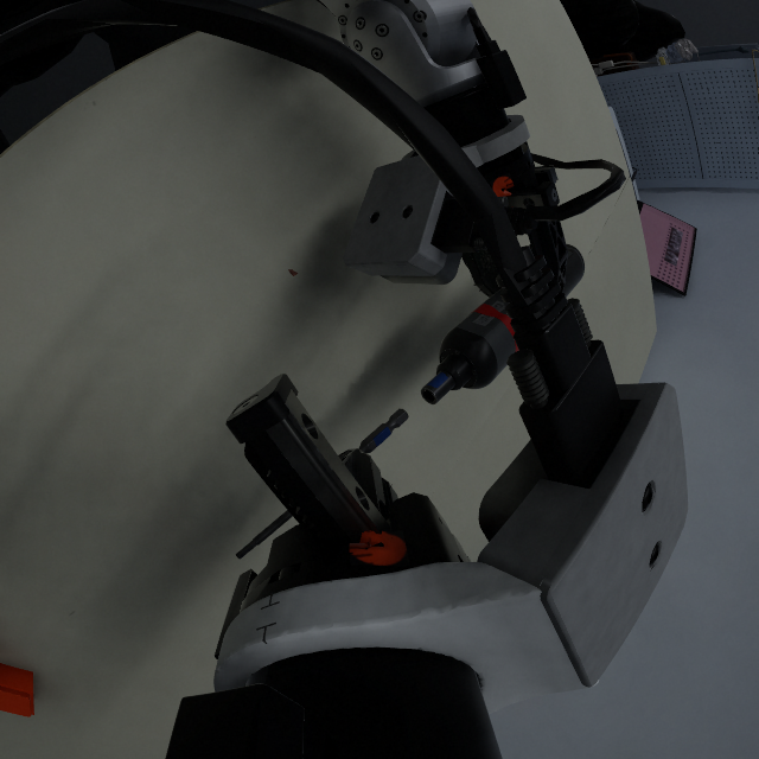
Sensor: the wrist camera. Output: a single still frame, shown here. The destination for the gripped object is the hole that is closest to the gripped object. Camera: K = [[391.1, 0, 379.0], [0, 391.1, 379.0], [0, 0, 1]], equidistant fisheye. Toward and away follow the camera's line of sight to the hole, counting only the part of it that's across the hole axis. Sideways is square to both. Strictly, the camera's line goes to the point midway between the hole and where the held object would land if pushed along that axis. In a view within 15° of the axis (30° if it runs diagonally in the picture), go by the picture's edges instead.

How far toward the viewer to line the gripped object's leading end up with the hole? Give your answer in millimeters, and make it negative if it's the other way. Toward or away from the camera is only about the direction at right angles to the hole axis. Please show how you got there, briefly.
Leading end at [404, 413], hole at [428, 396]
Gap along the axis ≈ 13.6 mm
Pushed straight in, it lands at [422, 396]
Its miss has a component of 4.8 px away from the viewer
Scale that way ≈ 1.06 px/mm
Offset = 4.8 / 1.06 = 4.5 mm
Final answer: +4.5
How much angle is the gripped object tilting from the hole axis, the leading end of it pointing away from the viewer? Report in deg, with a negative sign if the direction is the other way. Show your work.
If it were straight, the gripped object would be seen about 63° from end-on
It's seen about 64° from end-on
Its tail end leans 64 - 63 = 1° away from the viewer, so its leading end points toward the viewer
Final answer: -1
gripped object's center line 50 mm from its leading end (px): [326, 481]
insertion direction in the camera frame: [0.69, -0.56, 0.47]
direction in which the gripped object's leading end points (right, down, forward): [0.69, -0.56, 0.45]
